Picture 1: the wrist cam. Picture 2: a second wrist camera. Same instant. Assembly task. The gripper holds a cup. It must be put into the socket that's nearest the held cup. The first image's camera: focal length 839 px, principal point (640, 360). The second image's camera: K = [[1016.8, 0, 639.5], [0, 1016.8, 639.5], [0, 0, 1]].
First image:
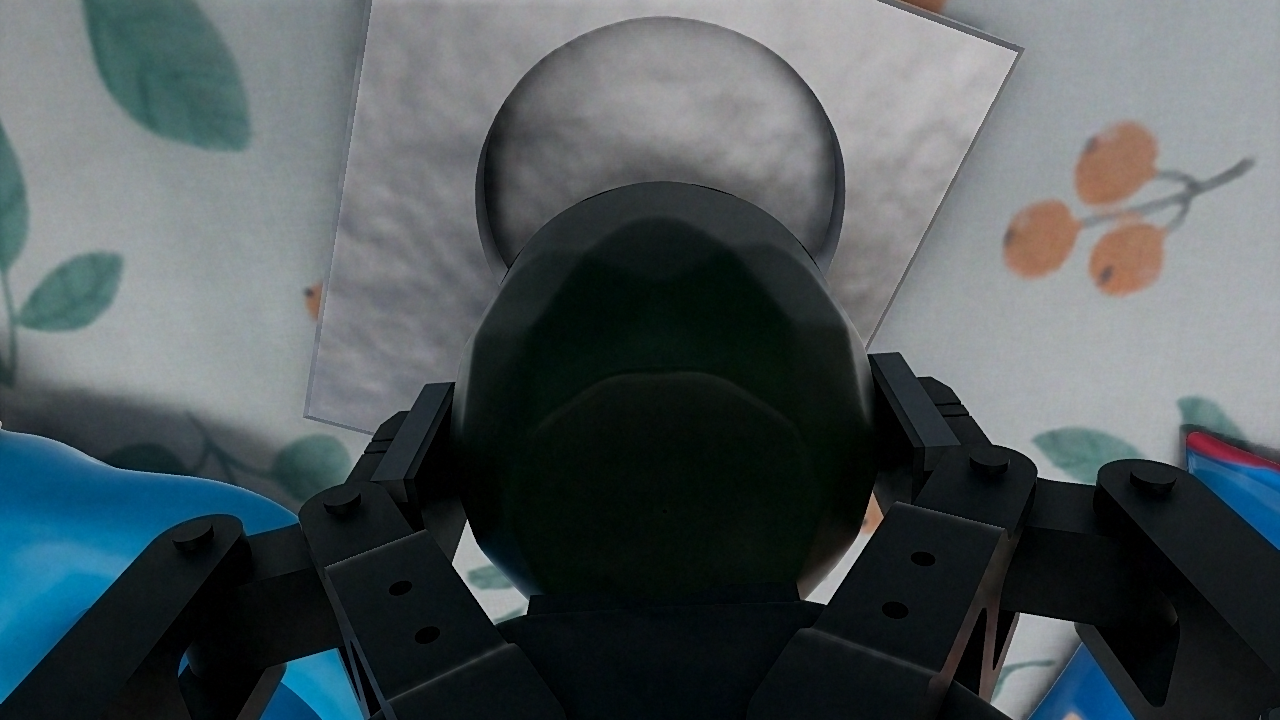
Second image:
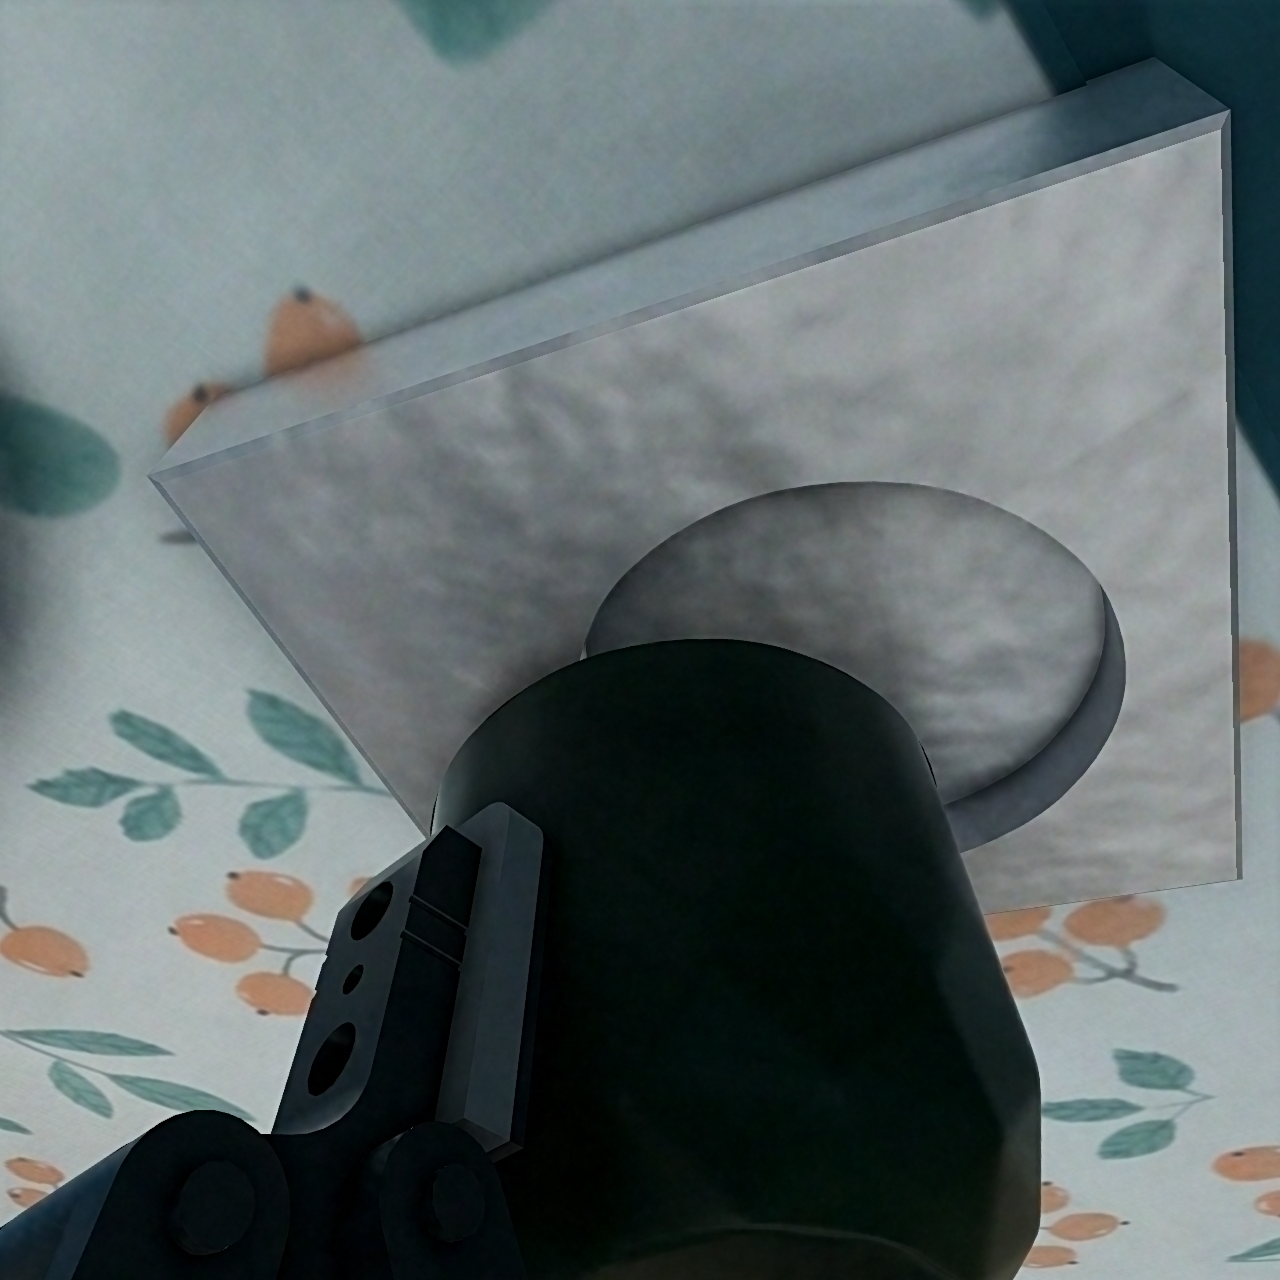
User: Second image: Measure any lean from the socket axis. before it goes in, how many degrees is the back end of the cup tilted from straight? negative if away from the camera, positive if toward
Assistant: +7°
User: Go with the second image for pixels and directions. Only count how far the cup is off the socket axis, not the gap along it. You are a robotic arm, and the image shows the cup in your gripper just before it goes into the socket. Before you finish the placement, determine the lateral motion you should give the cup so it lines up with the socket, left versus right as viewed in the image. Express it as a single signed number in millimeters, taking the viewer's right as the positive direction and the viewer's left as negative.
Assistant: +23.7 mm
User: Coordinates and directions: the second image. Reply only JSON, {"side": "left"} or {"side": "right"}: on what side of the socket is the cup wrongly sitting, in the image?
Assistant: {"side": "left"}
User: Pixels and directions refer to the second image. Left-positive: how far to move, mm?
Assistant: -23.7 mm
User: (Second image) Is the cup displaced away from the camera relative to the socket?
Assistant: Yes
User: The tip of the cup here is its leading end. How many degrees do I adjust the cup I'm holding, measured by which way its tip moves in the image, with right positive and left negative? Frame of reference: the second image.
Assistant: 8°
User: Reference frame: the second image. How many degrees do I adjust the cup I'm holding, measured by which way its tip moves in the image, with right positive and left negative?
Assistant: 8°
